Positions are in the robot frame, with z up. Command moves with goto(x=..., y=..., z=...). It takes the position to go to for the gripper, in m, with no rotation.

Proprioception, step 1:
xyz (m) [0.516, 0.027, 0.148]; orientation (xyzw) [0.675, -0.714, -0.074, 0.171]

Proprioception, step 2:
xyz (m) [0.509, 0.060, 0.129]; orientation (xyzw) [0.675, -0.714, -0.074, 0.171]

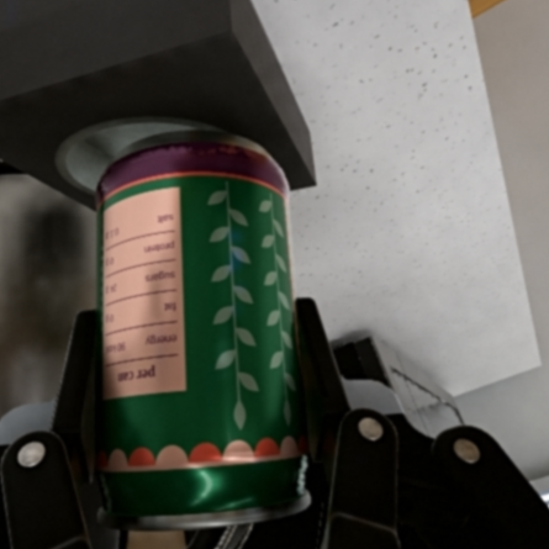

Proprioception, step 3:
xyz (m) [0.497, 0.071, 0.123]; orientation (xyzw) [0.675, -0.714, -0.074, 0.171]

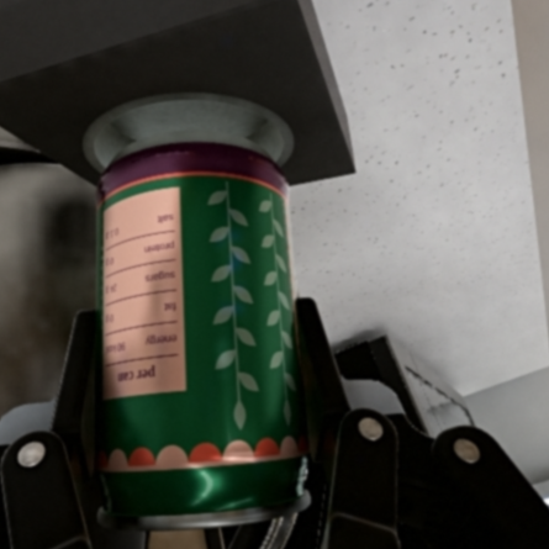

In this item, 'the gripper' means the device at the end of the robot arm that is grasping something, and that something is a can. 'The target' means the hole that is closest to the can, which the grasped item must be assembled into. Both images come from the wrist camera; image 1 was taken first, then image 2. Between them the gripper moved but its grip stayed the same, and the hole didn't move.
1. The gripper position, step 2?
[0.509, 0.060, 0.129]

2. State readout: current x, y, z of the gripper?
[0.497, 0.071, 0.123]
